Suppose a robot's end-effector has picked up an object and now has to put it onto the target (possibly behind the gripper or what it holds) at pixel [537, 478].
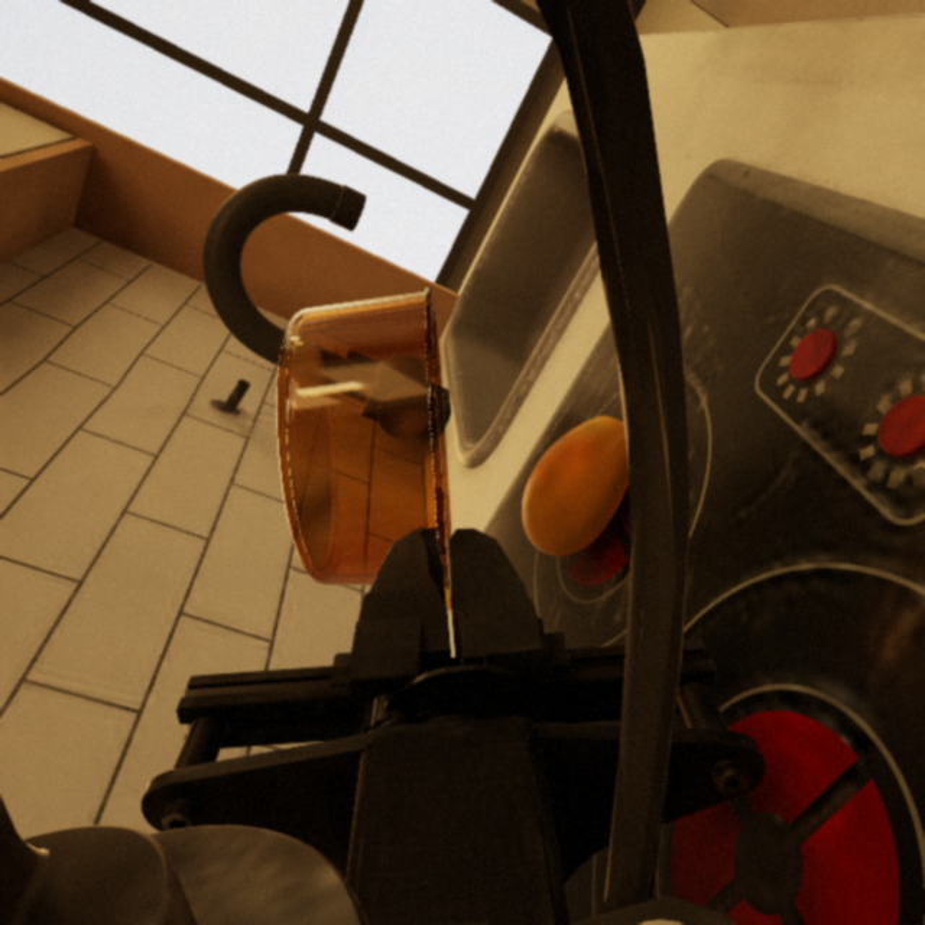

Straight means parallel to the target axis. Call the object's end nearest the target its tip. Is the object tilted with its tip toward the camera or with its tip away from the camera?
It's tilted 15° with its tip toward the camera.

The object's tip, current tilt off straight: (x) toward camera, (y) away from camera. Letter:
x

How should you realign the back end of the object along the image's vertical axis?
Tilt it up

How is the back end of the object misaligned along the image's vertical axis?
Tilted down
